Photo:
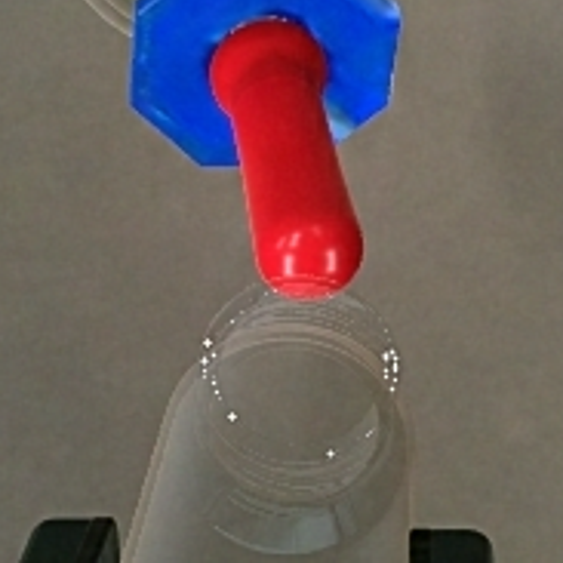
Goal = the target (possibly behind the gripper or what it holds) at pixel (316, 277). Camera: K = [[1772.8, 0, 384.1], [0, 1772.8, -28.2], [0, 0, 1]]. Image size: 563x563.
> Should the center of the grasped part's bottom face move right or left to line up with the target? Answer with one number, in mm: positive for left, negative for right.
-3.9
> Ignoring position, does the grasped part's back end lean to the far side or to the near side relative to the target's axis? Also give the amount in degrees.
near side, 21°
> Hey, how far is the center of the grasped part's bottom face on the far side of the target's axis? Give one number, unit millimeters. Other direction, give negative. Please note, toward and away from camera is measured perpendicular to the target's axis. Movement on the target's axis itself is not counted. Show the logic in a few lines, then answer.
Leading end at (300, 368), target at (316, 277)
Gap along the axis ≈ 6.0 mm
Pushed straight on, it lands at (293, 332)
Its miss has a component of 48.8 px to the far side
Scale that way ≈ 6.48 px/mm
Offset = 48.8 / 6.48 = 7.5 mm
Final answer: 7.5
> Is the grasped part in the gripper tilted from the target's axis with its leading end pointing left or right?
right
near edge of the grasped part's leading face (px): (285, 272)
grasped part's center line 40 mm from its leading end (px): (273, 555)
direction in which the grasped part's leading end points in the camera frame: [0.02, -0.21, 0.98]
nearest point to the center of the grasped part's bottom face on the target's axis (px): (324, 312)
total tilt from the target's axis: 22°
